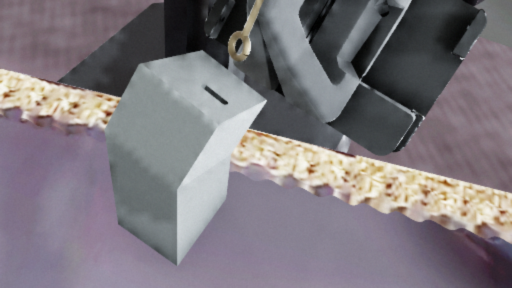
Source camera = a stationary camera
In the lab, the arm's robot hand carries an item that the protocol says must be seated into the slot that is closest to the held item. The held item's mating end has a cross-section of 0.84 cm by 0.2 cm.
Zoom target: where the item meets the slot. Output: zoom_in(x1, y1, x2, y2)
zoom_in(160, 0, 310, 150)
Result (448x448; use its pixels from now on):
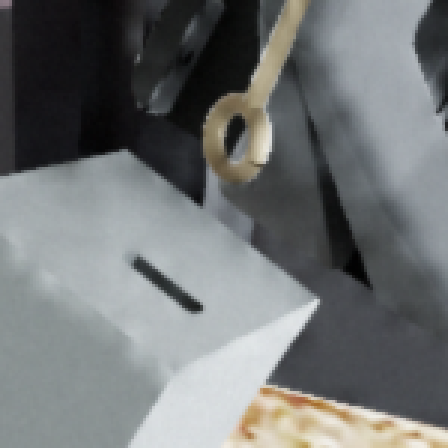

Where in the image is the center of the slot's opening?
(162, 281)

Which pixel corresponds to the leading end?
(218, 176)

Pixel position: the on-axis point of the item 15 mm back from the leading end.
(285, 34)

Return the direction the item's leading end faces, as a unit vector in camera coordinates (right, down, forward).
[-0.42, 0.76, 0.50]

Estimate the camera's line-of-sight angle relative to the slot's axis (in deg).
67 degrees

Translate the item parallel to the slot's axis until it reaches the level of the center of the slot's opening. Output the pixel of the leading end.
(146, 293)

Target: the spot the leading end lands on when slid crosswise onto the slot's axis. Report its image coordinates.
(232, 167)

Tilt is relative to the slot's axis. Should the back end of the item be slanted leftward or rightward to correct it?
It should be slanted rightward.

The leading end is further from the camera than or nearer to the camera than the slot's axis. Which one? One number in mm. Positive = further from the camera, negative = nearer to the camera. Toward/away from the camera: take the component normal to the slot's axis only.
-4

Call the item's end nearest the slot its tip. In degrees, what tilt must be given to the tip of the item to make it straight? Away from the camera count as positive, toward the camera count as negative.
-5°

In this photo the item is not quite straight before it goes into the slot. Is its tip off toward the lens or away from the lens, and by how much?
Away from the lens, 5°

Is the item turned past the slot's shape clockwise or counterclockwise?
clockwise
